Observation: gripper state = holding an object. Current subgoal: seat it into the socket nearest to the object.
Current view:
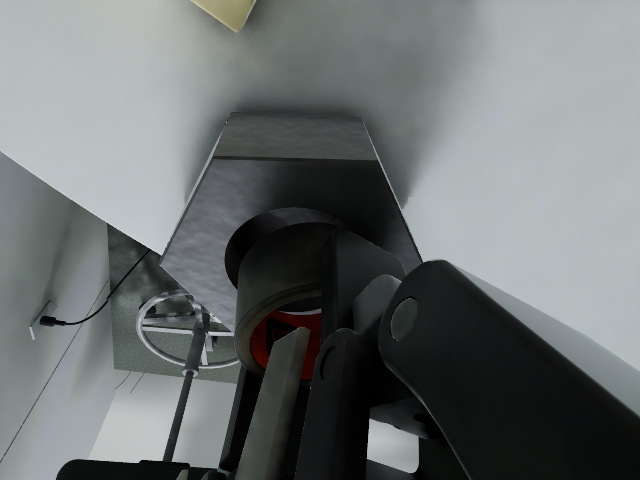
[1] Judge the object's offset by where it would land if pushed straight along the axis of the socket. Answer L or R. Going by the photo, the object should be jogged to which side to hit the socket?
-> L

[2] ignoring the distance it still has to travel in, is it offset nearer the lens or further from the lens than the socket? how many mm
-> further from the lens, 3 mm

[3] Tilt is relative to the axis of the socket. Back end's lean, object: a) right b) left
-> a

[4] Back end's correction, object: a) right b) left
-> b
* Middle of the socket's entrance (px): [295, 266]
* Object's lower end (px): [308, 277]
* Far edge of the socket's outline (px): [296, 312]
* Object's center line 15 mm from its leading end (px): [313, 312]
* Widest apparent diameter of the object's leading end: 137 px
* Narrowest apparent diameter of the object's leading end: 100 px
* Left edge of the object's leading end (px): [238, 282]
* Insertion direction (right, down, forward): [-0.05, -0.62, 0.79]
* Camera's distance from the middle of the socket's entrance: 12.2 cm
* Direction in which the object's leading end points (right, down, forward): [-0.13, -0.61, 0.78]
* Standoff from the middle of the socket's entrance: 3 mm
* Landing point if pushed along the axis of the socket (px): [308, 271]
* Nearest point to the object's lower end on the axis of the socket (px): [295, 271]
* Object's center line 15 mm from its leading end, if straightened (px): [309, 312]
